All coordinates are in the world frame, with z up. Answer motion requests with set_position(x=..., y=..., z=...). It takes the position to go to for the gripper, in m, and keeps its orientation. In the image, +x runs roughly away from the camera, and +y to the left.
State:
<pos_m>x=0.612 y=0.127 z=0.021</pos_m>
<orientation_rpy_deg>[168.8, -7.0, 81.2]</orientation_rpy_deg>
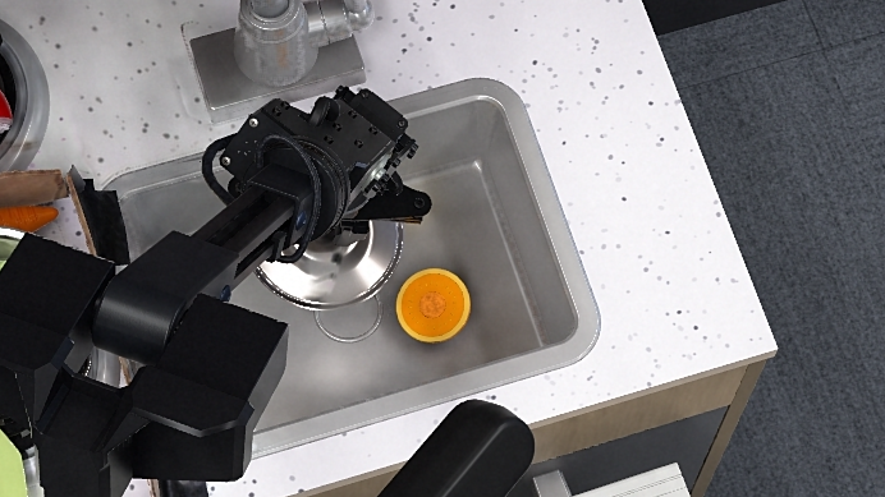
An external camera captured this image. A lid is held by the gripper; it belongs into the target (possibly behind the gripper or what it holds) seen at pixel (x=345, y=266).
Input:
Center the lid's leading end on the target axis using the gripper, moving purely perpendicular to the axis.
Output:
set_position(x=0.595, y=0.117, z=0.021)

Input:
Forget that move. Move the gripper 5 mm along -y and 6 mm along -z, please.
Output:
set_position(x=0.612, y=0.122, z=0.015)
